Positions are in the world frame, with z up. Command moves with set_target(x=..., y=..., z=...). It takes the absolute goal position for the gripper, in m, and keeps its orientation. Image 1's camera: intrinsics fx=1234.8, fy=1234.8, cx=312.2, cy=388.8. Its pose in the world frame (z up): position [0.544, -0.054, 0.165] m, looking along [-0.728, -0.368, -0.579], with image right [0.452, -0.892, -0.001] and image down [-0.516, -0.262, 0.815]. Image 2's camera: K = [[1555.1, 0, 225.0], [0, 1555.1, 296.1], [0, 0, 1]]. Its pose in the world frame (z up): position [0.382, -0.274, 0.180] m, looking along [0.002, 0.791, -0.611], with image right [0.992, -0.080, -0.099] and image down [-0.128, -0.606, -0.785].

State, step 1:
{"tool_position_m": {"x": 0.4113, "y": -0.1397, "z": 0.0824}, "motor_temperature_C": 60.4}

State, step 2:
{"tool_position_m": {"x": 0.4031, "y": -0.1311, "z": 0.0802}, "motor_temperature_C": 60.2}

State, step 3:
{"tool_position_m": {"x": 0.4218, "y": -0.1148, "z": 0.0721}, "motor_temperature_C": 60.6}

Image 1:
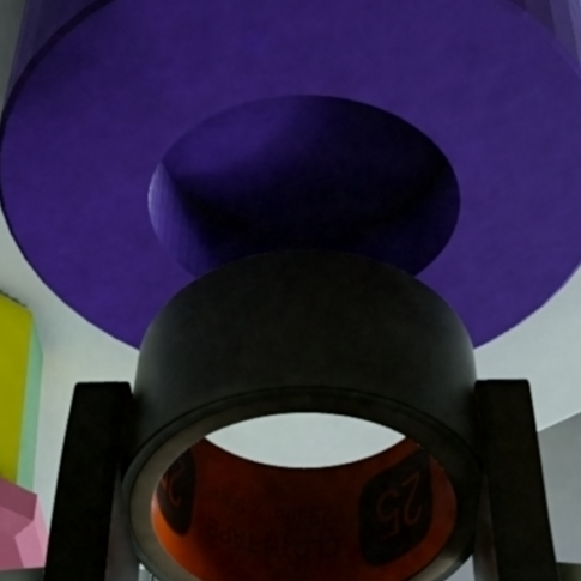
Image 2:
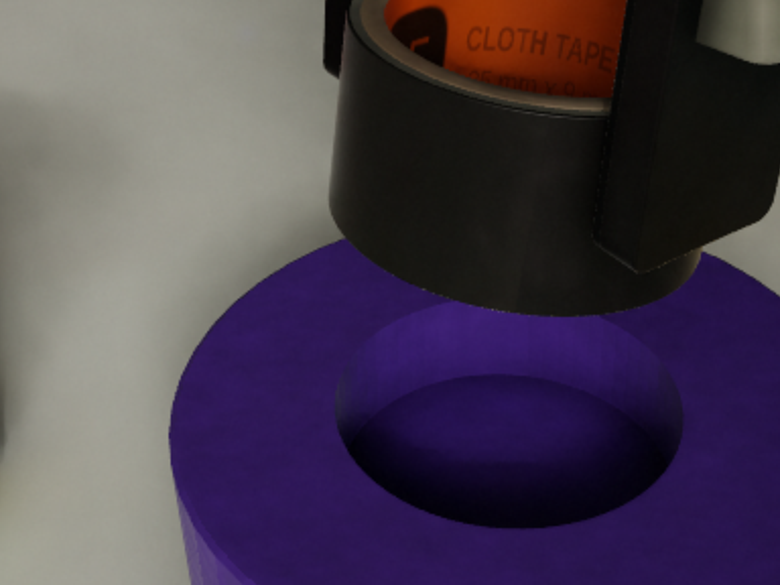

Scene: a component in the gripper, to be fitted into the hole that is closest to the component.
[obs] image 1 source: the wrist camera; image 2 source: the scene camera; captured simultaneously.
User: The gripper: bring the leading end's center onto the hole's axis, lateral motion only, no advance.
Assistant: set_target(x=0.4215, y=-0.1145, z=0.0721)

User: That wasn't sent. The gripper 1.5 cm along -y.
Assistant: set_target(x=0.4218, y=-0.1298, z=0.0721)
